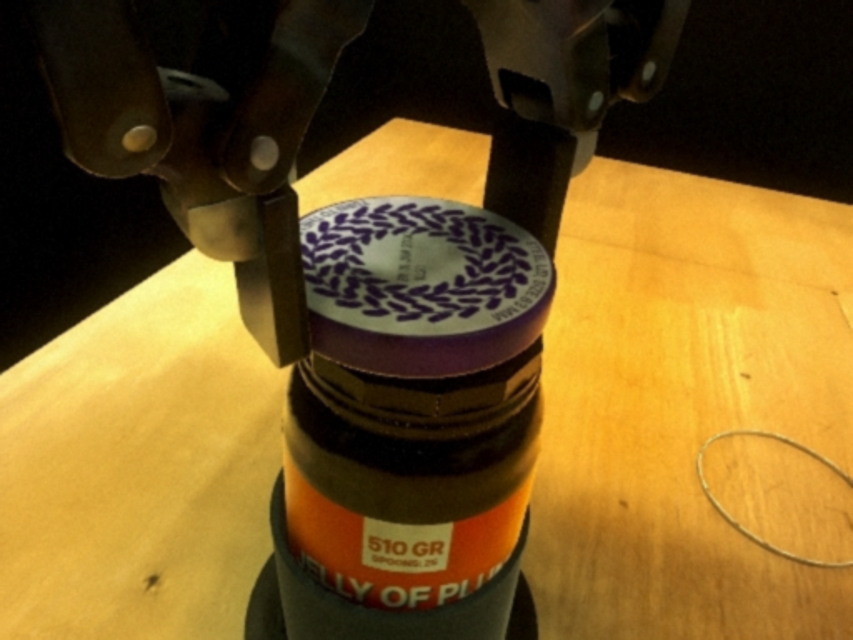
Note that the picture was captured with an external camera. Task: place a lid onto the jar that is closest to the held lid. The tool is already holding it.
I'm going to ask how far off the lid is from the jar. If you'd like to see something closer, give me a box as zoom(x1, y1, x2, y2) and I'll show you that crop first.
zoom(160, 40, 660, 540)
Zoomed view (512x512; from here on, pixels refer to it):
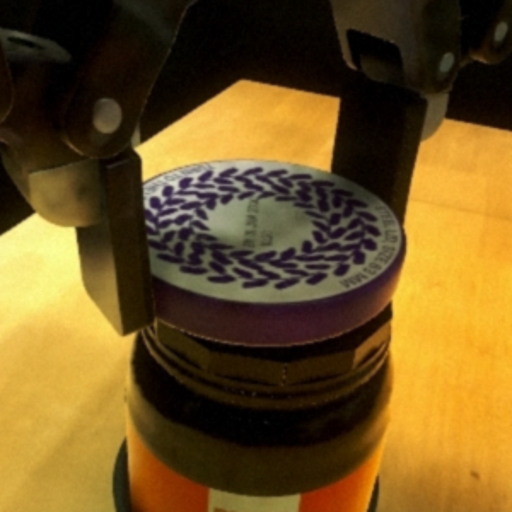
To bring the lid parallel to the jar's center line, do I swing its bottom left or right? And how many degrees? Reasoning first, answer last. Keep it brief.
Bottom at x=258, y=255
10 mm back along its center line: x=260, y=218
If it were straight, that would be at x=261, y=217
The difference has a component of 0.8 px left
At about 4.43 px/mm, that's 0.8 / 4.43 = 0.2 mm
Its rear end leans asin(0.2 / 10) = 1° that way, so its bottom points right
Answer: 1 degree left
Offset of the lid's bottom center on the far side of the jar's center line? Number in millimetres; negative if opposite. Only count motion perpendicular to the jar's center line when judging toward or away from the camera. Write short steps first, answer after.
Bottom at x=258, y=255, jar at x=270, y=278
Gap along the axis ≈ 5.4 mm
Pushed straight on, it lands at x=256, y=274
Its miss has a component of 2.8 px to the far side
Scale that way ≈ 2.3 px/mm
Offset = 2.8 / 2.3 = 1.2 mm
Answer: 1.2
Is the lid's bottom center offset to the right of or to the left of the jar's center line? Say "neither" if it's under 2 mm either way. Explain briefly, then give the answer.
Bottom at x=258, y=255, jar at x=270, y=278
Gap along the axis ≈ 5.4 mm
Pushed straight on, it lands at x=256, y=274
Its miss has a component of 13.9 px left
Scale that way ≈ 4.18 px/mm
Offset = 13.9 / 4.18 = 3.3 mm
Answer: Left
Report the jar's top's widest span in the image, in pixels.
250
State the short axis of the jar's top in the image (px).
139
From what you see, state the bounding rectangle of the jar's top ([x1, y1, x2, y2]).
[144, 219, 393, 360]
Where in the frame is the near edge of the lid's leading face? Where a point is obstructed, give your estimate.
x=248, y=347
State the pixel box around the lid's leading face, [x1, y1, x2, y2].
[114, 192, 398, 348]
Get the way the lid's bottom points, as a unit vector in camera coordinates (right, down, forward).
[-0.07, 0.81, 0.58]
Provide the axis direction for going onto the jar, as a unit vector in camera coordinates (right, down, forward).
[-0.08, 0.82, 0.56]
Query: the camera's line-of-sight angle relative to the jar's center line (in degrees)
56
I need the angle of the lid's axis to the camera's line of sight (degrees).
58
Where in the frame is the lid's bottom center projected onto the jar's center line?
x=272, y=259
